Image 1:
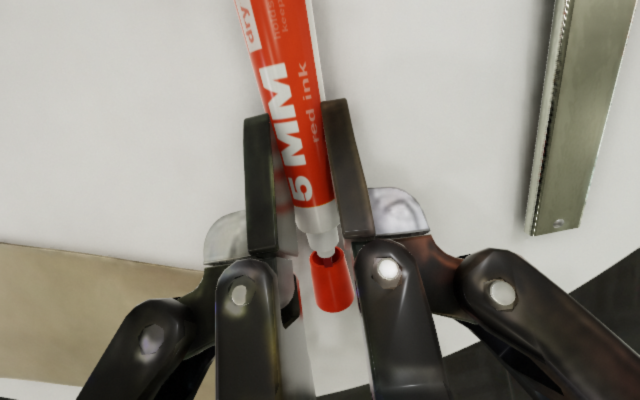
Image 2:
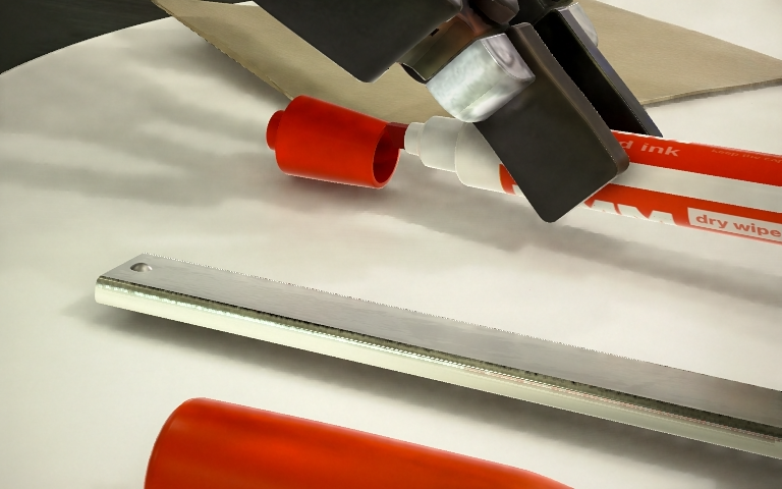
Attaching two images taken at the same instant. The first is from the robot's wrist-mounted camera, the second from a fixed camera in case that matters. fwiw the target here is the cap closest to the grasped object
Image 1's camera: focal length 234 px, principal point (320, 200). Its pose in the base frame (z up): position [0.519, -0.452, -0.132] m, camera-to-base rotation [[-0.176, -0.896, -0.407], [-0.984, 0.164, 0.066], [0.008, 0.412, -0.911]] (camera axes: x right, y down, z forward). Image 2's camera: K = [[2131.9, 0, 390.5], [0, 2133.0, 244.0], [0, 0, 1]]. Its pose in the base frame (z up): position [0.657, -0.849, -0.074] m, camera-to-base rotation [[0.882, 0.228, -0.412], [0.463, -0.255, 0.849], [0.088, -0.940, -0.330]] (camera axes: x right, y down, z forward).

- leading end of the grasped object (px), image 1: (328, 264)
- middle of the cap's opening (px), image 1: (326, 255)
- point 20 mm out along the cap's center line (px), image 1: (317, 214)
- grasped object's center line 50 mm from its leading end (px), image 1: (301, 138)
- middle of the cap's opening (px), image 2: (385, 156)
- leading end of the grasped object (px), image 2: (388, 129)
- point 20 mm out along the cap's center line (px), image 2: (467, 175)
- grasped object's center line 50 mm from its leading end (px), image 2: (599, 165)
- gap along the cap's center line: 0 mm
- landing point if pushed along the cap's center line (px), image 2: (386, 129)
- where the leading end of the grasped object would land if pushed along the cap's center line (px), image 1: (328, 265)
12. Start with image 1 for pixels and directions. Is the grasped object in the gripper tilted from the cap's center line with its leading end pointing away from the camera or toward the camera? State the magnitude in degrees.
away, 3°
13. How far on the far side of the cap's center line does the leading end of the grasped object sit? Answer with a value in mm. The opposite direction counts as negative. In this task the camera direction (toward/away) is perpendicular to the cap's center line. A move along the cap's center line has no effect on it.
-6
